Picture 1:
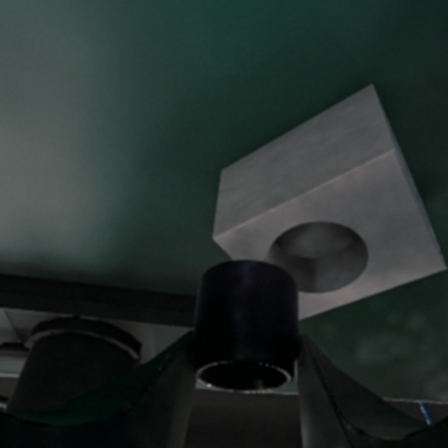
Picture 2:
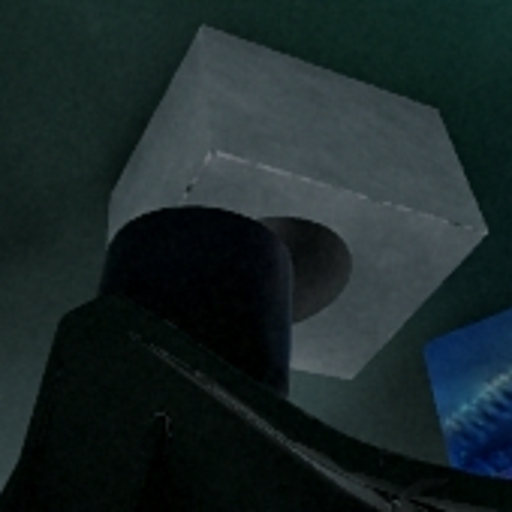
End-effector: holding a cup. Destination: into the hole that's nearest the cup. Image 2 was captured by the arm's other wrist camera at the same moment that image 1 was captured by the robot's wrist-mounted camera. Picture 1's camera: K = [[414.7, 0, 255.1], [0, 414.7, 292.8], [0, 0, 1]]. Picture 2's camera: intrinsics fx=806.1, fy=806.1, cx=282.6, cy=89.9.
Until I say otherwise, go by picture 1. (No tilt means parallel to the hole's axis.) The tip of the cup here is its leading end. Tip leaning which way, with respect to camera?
Toward the camera.

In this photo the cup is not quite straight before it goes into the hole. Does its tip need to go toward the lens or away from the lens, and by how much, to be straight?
Away from the lens, 10°

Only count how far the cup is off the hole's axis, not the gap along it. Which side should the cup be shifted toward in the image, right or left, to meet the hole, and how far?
Right, 27 mm
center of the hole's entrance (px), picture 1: (317,260)
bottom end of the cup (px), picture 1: (249,286)
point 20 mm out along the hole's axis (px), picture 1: (321,300)
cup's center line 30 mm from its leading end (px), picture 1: (245,361)
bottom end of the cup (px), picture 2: (199,262)
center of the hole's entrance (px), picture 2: (267,277)
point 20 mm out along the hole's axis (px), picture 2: (277,353)
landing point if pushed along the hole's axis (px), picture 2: (197,216)
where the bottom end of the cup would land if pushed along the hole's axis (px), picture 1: (250,262)

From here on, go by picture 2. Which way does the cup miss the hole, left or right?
left
